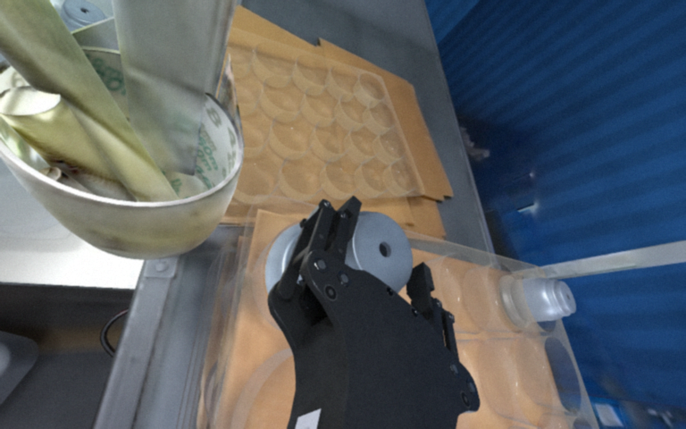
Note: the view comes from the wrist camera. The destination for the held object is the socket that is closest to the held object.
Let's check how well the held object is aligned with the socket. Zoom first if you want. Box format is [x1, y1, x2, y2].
[180, 110, 410, 340]
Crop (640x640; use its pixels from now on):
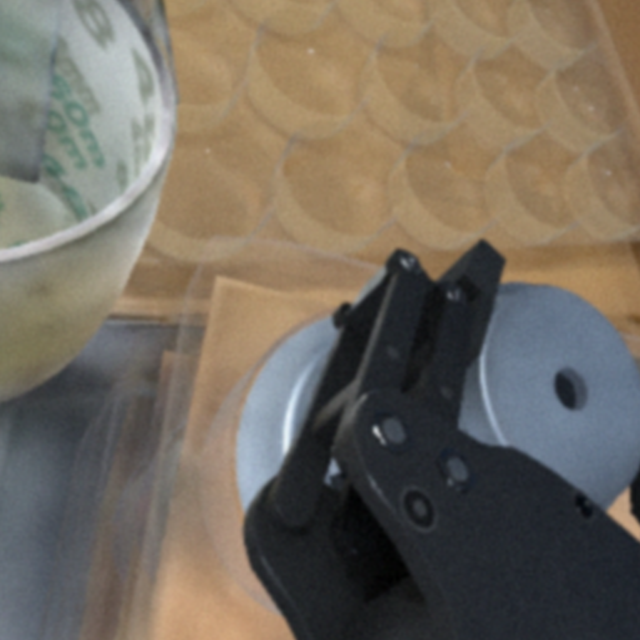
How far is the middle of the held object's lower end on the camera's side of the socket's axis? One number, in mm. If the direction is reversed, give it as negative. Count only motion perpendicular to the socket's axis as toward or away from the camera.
4
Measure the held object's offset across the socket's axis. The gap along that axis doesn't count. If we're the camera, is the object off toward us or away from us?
toward us
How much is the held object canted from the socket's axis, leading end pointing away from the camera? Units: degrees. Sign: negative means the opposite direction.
-1
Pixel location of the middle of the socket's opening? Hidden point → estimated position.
(394, 454)
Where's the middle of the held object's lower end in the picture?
(385, 457)
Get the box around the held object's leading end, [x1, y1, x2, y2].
[234, 315, 503, 624]
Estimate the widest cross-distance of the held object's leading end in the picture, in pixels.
313 px
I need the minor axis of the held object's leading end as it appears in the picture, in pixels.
268 px
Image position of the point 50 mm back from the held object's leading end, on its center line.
(483, 421)
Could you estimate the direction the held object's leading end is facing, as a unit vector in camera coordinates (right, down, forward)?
[-0.56, 0.36, 0.75]
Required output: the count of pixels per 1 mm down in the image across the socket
3.3
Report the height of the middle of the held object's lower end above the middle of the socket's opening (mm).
2 mm
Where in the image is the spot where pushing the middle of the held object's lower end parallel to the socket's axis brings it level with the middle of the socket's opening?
(382, 458)
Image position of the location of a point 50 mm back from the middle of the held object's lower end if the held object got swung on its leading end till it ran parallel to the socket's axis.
(480, 422)
